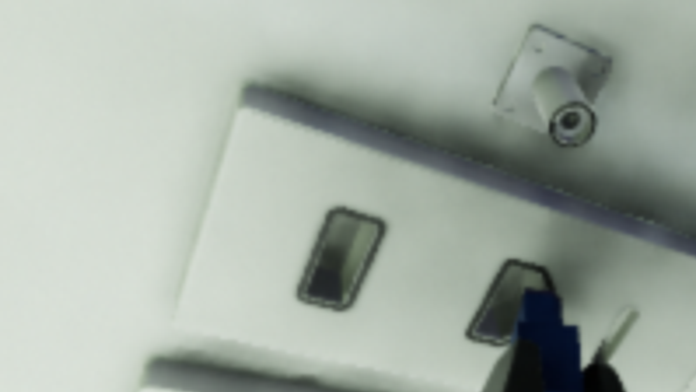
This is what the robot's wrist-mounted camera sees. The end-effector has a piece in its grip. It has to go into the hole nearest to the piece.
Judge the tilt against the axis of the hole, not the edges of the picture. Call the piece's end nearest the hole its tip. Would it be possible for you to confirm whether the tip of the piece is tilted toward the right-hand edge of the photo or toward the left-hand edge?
It is tilted toward the right-hand edge.
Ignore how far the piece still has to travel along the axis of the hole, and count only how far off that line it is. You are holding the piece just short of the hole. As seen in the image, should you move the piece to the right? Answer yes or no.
No
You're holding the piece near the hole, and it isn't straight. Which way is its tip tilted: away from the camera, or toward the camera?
toward
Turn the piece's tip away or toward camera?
away
